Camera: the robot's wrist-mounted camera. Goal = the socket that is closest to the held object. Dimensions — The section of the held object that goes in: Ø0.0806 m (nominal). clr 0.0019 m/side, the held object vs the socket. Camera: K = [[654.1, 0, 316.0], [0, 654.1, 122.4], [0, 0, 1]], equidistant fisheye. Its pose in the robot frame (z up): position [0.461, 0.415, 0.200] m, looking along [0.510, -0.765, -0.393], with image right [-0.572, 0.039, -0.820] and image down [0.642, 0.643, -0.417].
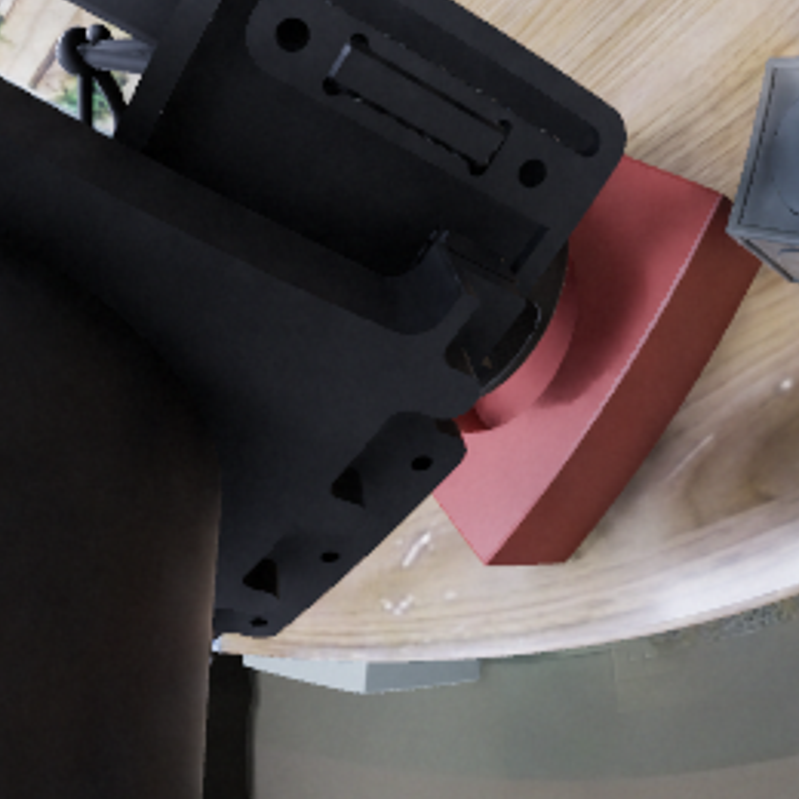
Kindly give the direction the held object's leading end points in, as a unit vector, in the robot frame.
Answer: [-0.06, 0.08, -0.99]
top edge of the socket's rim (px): (525, 211)
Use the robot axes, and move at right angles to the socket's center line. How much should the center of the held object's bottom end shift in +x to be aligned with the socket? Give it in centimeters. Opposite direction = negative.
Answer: +2.3
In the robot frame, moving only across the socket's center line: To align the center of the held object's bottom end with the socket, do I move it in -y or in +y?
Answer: -y
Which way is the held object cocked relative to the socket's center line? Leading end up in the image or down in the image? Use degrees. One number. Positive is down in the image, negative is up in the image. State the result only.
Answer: +0.9
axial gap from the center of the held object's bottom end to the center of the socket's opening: 3.0 cm
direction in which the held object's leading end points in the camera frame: [0.85, 0.43, 0.30]
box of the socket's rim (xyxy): [407, 212, 577, 432]
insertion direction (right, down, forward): [0.82, 0.42, 0.39]
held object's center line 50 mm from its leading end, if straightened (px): (350, 230)
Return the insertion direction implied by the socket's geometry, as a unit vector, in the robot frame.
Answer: [0.00, 0.00, -1.00]
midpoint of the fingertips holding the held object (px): (295, 229)
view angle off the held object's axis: 53.8°
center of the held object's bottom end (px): (478, 283)
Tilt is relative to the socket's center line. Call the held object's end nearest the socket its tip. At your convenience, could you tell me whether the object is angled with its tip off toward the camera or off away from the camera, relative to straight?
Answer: Toward
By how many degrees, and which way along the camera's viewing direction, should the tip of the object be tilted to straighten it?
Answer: 5.7° away from the camera
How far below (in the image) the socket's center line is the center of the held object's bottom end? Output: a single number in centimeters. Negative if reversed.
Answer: -1.0
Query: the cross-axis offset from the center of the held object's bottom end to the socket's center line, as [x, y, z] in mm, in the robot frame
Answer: [23.4, -9.2, 0.0]
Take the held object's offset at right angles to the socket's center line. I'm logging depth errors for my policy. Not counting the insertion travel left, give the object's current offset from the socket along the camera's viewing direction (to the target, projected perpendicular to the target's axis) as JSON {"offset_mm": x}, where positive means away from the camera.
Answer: {"offset_mm": -23}
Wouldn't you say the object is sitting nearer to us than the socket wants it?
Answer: Yes
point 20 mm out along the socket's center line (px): (444, 305)
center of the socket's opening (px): (483, 319)
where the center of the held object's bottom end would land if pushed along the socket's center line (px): (537, 307)
